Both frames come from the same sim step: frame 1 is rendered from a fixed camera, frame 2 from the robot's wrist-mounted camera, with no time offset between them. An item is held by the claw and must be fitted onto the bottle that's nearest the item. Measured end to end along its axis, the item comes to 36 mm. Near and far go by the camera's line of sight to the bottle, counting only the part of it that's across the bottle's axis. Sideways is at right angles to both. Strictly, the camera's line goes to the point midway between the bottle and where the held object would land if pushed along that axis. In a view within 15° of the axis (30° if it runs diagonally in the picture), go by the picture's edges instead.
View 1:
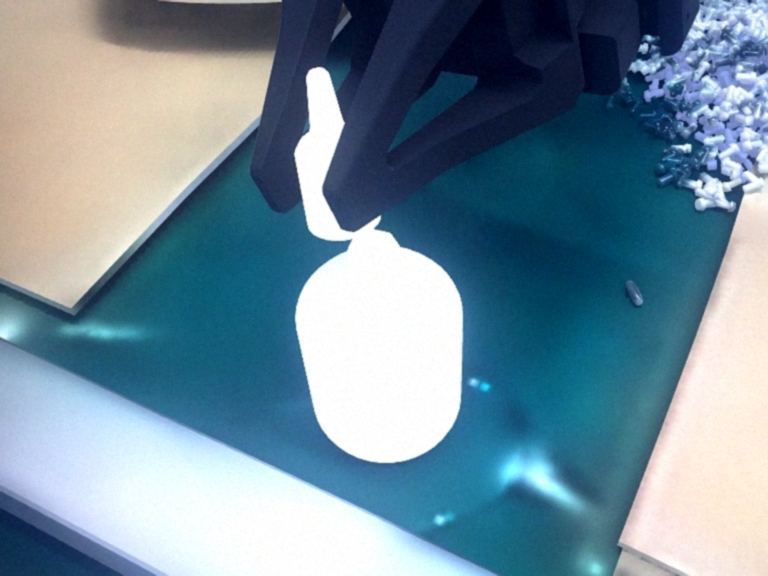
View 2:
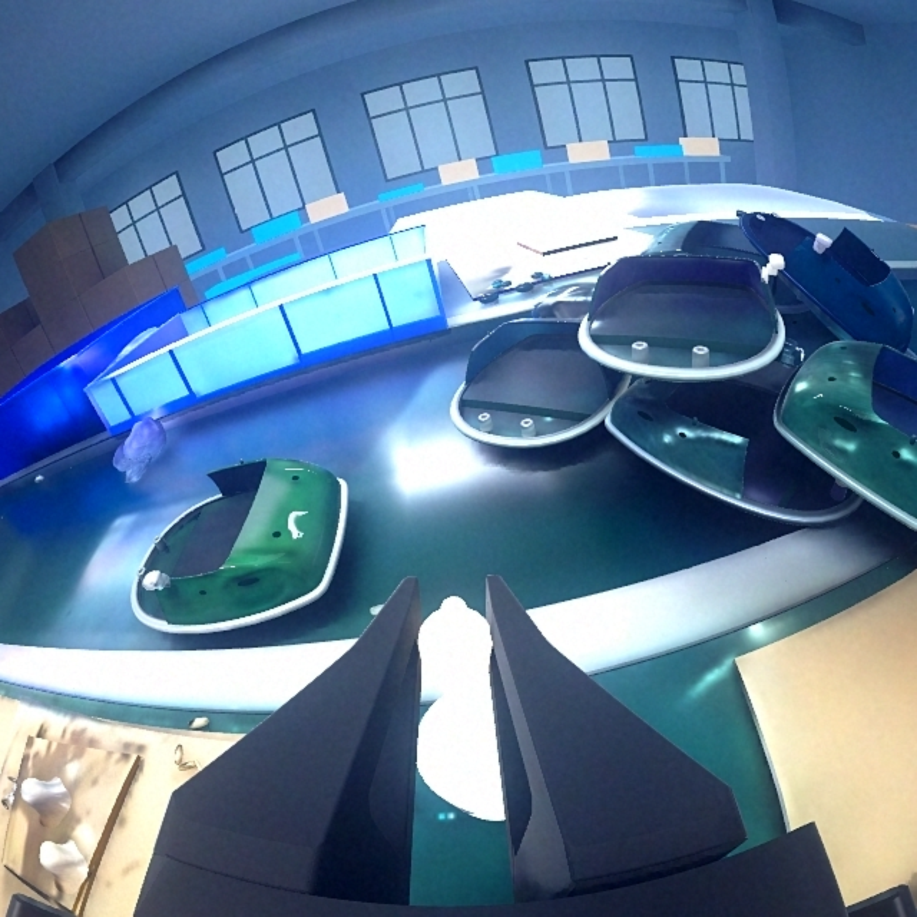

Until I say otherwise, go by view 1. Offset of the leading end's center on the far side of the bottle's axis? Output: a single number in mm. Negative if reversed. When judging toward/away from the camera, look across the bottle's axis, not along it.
-5.8

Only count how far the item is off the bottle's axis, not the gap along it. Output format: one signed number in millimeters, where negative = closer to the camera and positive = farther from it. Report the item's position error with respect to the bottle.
-5.8

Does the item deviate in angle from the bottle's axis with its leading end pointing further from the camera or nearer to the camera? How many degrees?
14° nearer

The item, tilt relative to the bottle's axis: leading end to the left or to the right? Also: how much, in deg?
3° right

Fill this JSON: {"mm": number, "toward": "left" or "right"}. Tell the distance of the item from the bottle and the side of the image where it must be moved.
{"mm": 6.3, "toward": "right"}

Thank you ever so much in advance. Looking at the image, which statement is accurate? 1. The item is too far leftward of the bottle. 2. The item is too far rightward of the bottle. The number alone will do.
1

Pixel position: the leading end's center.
[344, 218]

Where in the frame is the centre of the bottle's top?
[373, 248]

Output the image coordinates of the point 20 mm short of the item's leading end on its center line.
[331, 142]

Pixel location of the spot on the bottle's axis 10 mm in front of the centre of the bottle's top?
[371, 221]

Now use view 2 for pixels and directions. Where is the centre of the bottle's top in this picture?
[465, 717]

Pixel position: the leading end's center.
[456, 662]

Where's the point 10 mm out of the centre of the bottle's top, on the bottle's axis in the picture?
[457, 704]

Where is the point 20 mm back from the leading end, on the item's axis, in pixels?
[452, 635]

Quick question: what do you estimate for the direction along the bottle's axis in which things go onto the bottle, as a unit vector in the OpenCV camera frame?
[0.22, 0.78, 0.59]

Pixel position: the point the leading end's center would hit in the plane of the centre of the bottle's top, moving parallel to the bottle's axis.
[470, 690]

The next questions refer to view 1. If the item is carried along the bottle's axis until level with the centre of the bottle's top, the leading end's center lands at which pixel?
[350, 268]

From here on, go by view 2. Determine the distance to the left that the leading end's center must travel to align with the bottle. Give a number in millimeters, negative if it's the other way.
5.3
